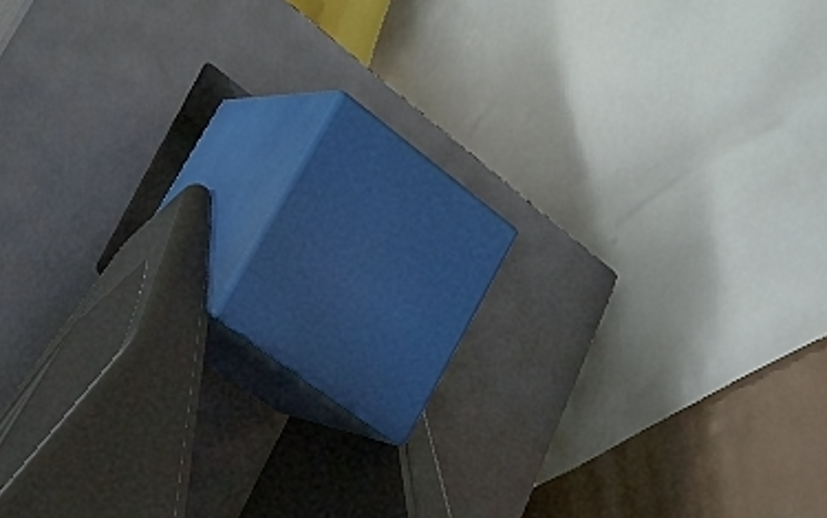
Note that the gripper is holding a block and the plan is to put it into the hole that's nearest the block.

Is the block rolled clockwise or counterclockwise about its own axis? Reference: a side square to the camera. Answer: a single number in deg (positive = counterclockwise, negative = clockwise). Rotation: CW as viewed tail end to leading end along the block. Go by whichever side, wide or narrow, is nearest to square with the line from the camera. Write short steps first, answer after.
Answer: Across its leading end, its midline runs from (194, 356) to (307, 161)
Square to the camera, that would run from (239, 372) to (263, 143)
So it's rolled about 27° clockwise
Final answer: -27
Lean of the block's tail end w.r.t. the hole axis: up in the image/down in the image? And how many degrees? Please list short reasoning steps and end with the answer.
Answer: Leading end at (251, 257)
20 mm back along its center line: (344, 267)
If it were straight, that would be at (359, 246)
The difference has a component of 19.3 px down in the image
At about 9.96 px/mm, that's 19.3 / 9.96 = 1.9 mm
Its tail end leans asin(1.9 / 20) = 5° that way, so its leading end points up in the image
Final answer: Down, 5°
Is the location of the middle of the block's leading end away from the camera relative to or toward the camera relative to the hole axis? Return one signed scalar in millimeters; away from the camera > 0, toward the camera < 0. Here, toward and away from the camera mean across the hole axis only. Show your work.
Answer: Leading end at (251, 257), hole at (244, 231)
Gap along the axis ≈ 2.2 mm
Pushed straight in, it lands at (241, 258)
Its miss has a component of 6.5 px toward the camera
Scale that way ≈ 7.47 px/mm
Offset = 6.5 / 7.47 = 0.9 mm
Final answer: -0.9
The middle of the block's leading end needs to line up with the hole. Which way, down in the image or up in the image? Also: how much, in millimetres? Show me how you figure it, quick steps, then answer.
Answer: Leading end at (251, 257), hole at (244, 231)
Gap along the axis ≈ 2.2 mm
Pushed straight in, it lands at (241, 258)
Its miss has a component of 27.3 px down in the image
Scale that way ≈ 8.89 px/mm
Offset = 27.3 / 8.89 = 3.1 mm
Final answer: Up, 3.1 mm
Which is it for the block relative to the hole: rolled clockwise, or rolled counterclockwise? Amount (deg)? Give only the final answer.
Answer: 0°
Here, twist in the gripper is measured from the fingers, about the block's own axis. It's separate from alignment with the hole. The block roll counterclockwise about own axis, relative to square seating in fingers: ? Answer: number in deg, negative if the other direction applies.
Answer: -1
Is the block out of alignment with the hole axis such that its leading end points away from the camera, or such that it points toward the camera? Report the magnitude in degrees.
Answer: Away, 6°
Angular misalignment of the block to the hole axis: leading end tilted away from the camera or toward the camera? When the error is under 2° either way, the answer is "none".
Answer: Away
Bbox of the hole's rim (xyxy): [93, 59, 379, 401]
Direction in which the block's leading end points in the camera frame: [-0.44, -0.02, 0.90]
